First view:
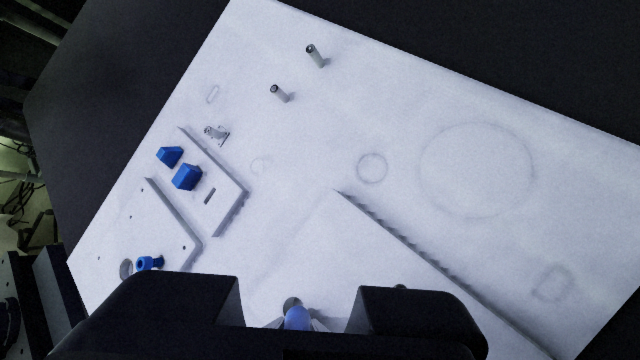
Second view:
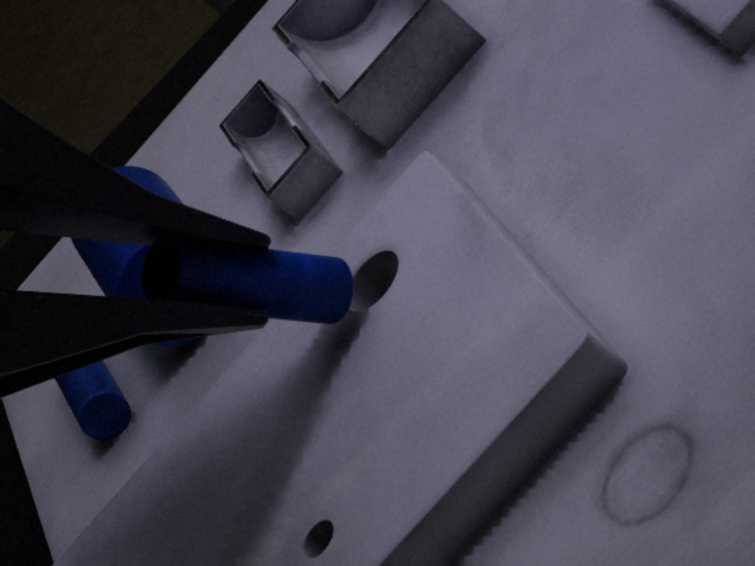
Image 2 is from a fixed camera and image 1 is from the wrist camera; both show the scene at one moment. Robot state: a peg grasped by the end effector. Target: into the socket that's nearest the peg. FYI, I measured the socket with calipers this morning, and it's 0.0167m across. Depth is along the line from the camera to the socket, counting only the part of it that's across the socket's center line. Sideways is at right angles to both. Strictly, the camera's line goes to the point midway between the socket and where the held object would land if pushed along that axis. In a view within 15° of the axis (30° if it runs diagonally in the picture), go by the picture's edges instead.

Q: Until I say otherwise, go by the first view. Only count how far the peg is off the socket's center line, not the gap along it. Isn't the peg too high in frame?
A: No
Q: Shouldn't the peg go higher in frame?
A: Yes
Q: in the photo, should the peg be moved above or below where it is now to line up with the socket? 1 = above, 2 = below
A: 1
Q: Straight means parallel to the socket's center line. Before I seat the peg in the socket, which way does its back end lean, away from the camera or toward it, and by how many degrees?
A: Toward the camera, by 23 degrees.
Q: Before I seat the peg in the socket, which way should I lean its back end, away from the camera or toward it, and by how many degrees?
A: Away from the camera, by 23 degrees.
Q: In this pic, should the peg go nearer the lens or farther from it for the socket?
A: Farther
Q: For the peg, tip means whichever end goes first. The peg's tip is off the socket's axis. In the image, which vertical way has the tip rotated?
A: Up
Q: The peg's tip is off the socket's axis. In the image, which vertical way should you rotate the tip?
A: Down
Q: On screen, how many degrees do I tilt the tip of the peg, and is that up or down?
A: 15°, down
